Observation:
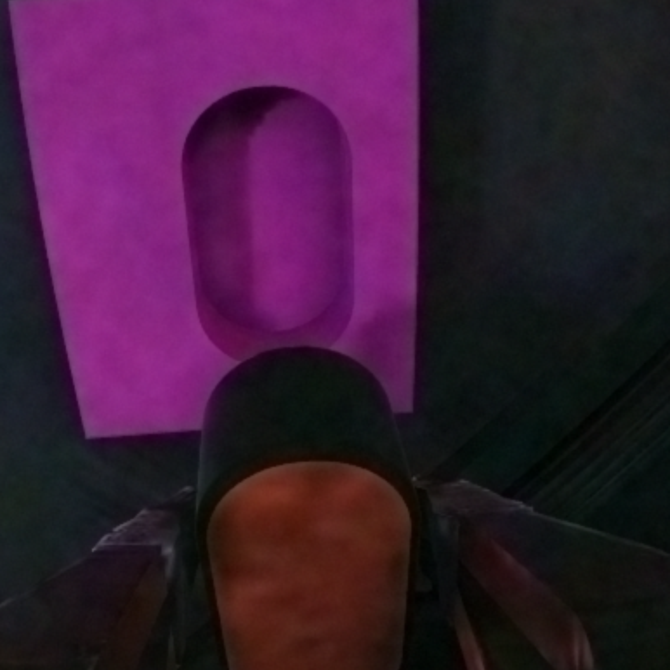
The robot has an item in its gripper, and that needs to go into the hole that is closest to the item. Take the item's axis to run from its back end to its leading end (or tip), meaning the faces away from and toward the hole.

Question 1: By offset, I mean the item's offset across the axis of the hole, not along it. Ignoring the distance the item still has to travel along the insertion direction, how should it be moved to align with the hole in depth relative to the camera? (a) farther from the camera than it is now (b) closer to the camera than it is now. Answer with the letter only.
b
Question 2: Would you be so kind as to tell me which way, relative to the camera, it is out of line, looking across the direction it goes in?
Away from the camera
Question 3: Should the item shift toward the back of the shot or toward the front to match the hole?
Toward the front
